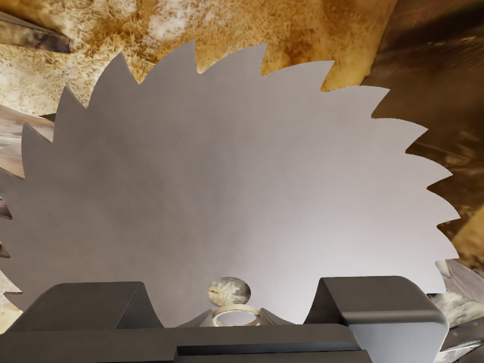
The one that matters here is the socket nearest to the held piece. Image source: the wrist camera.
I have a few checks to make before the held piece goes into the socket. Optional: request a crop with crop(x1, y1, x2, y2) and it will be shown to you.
crop(190, 260, 290, 360)
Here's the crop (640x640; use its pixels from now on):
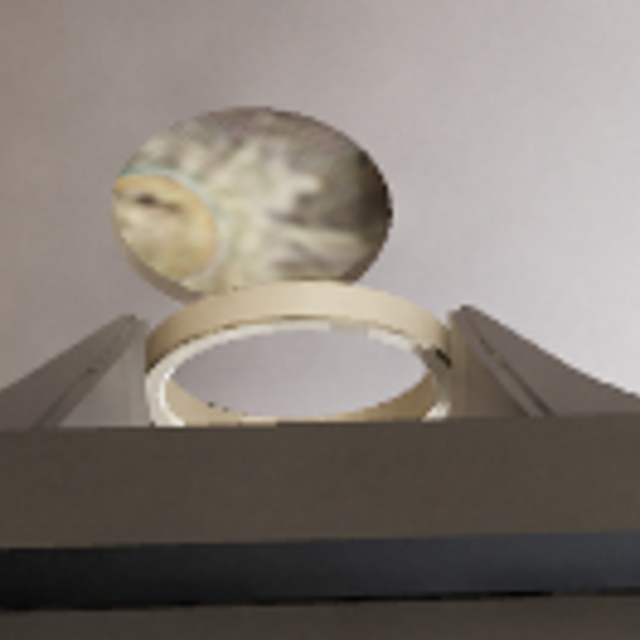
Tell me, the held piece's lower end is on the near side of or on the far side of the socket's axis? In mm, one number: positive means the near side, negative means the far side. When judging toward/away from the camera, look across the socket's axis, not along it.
2.7
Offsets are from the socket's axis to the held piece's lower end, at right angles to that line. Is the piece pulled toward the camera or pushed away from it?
pulled
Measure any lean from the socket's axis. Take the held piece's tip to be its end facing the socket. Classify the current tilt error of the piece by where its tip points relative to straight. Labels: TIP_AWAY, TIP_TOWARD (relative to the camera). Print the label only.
TIP_TOWARD
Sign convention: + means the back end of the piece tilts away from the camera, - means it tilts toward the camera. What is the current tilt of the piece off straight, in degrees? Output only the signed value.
+14
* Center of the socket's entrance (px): [251, 215]
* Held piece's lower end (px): [298, 358]
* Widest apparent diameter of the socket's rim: 282 px
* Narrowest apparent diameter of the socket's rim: 208 px
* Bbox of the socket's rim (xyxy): [110, 108, 391, 316]
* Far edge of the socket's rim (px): [250, 317]
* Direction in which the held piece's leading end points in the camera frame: [-0.03, -0.60, 0.80]
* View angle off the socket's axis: 48 degrees
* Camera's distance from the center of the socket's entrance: 18.3 cm
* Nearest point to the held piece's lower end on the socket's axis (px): [245, 377]
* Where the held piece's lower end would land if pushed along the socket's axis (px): [299, 197]
